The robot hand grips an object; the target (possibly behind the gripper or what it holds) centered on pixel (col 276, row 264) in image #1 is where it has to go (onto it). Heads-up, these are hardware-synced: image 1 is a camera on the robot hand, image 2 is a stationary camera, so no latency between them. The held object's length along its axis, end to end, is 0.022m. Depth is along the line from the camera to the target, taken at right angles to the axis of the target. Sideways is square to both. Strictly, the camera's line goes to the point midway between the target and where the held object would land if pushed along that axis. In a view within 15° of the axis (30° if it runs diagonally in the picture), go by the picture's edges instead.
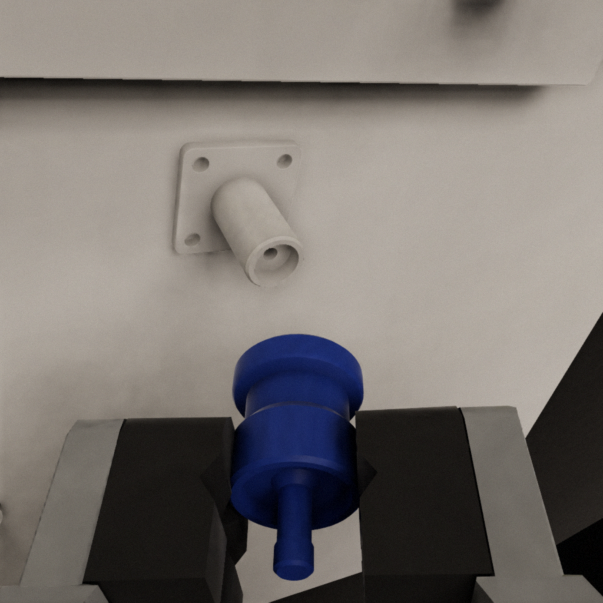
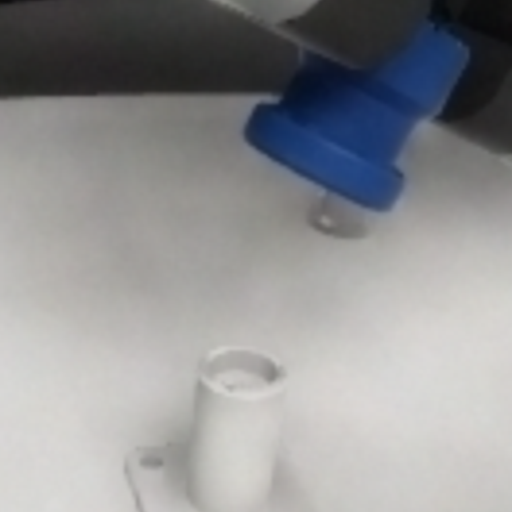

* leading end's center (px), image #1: (298, 375)
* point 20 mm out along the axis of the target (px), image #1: (343, 373)
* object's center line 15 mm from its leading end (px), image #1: (295, 496)
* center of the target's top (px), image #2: (243, 368)
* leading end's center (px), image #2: (315, 174)
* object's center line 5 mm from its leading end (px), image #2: (343, 122)
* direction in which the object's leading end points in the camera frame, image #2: [-0.45, 0.84, 0.32]
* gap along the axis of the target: 18.3 mm
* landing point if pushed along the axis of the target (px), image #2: (286, 357)
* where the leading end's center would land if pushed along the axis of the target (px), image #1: (242, 274)
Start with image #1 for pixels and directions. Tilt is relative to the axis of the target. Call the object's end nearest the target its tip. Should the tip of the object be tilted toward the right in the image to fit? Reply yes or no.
no
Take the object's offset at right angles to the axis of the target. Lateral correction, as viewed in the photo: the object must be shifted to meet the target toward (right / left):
Right
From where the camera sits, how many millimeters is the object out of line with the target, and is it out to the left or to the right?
4.5 mm, to the left
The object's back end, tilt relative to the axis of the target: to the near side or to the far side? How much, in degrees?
10° to the near side
